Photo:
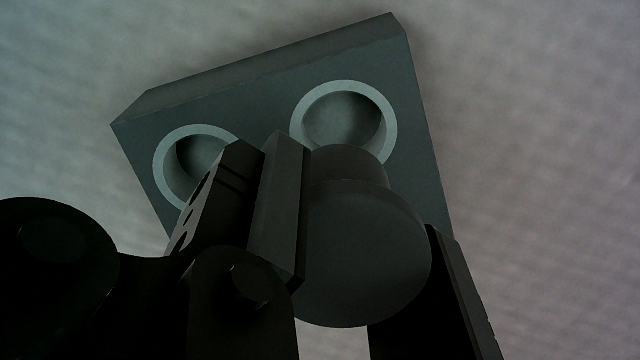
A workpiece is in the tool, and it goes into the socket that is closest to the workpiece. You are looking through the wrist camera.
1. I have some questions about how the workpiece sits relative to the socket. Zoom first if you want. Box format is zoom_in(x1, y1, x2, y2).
zoom_in(120, 30, 440, 350)
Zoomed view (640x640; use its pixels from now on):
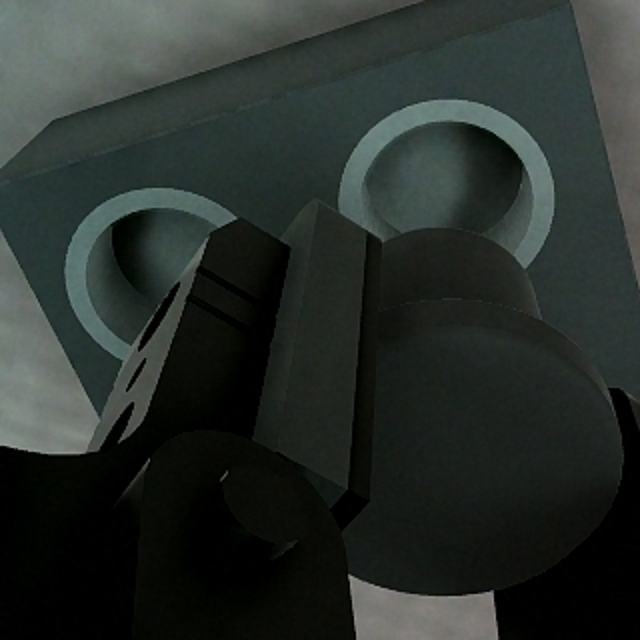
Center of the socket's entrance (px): (446, 205)
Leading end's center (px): (437, 308)
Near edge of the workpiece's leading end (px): (430, 221)
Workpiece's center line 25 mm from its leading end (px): (447, 459)
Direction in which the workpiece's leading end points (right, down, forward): [0.00, -0.53, 0.85]
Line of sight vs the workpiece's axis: 32°
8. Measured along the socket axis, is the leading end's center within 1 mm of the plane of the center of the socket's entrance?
No
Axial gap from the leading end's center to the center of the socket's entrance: 31.6 mm
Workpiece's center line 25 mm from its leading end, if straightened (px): (443, 437)
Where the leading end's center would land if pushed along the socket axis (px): (431, 203)
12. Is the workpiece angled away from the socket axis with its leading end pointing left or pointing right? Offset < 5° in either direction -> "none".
none
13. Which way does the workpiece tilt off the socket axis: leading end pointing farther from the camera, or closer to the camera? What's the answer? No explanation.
Closer
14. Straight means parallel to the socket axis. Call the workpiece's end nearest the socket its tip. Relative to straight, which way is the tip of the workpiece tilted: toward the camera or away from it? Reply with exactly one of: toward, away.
toward
